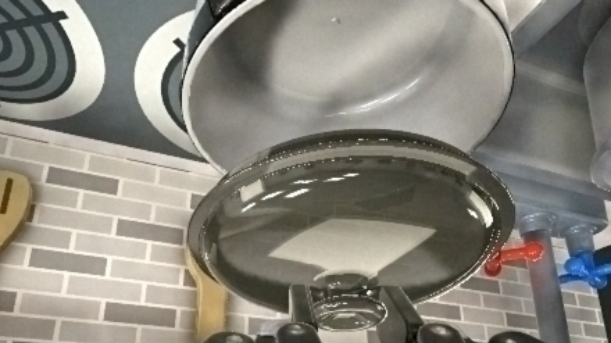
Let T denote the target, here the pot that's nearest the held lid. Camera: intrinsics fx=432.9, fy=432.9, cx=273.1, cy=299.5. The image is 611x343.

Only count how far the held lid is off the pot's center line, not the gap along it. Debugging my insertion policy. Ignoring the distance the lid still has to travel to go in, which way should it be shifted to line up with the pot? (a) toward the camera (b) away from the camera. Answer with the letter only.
a
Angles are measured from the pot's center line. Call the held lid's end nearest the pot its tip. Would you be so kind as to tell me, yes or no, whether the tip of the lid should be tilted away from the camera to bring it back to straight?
No
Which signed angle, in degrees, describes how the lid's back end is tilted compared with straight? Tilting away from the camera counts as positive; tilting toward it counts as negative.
-5°
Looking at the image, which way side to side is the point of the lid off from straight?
Left
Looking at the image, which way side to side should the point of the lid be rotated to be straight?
Right
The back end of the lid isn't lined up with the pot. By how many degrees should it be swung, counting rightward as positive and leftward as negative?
-2°
